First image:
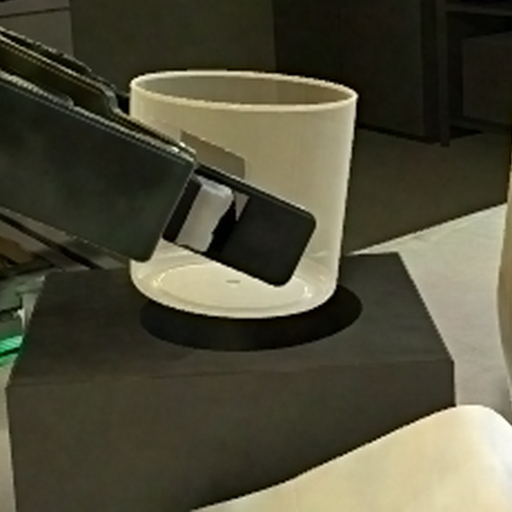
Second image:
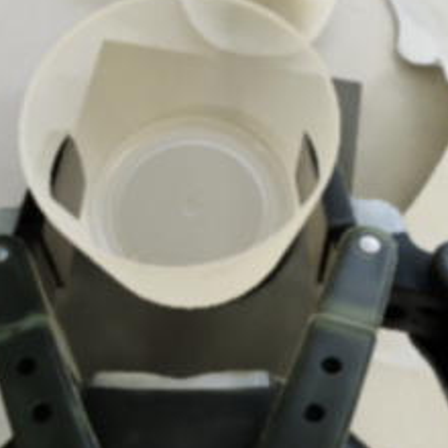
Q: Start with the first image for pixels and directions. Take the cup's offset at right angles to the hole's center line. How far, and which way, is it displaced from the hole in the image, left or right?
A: 5 mm left
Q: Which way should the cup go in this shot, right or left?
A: It should go right.
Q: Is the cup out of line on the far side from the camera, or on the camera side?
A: On the far side from the camera, 2 mm.
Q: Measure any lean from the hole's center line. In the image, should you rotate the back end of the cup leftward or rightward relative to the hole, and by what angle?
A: Leftward, 6°
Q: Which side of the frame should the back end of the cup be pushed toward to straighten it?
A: Left
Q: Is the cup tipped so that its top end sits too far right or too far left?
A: right
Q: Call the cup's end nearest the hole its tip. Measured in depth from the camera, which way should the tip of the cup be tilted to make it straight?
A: Away from the camera
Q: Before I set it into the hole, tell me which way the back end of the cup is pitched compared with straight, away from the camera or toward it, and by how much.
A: Away from the camera by 2°
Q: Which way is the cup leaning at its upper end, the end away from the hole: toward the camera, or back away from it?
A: Back away from it
